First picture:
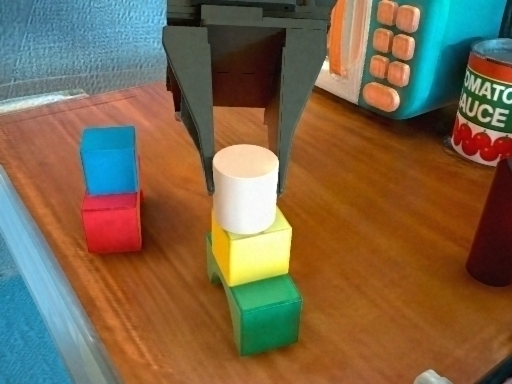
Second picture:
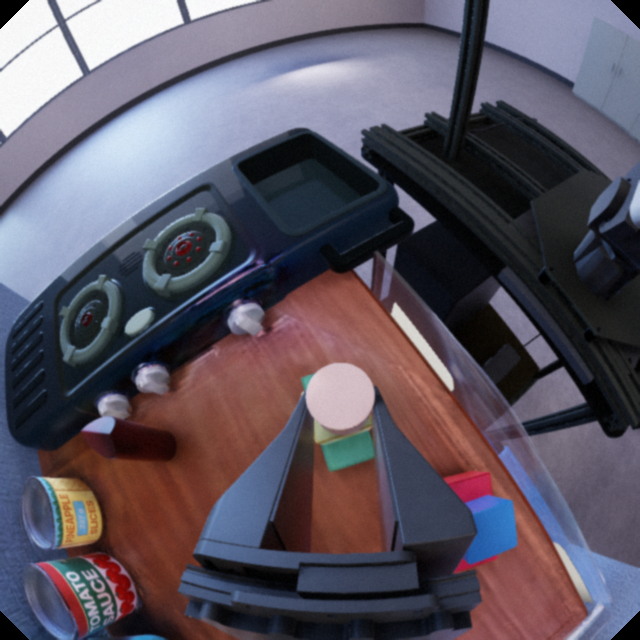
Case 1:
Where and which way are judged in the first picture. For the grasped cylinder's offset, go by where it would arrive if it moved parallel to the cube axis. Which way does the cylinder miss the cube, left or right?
left
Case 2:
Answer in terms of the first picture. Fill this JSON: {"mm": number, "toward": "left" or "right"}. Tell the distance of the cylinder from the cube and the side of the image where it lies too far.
{"mm": 3.2, "toward": "left"}
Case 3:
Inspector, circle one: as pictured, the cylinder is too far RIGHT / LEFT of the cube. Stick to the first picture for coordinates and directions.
Left
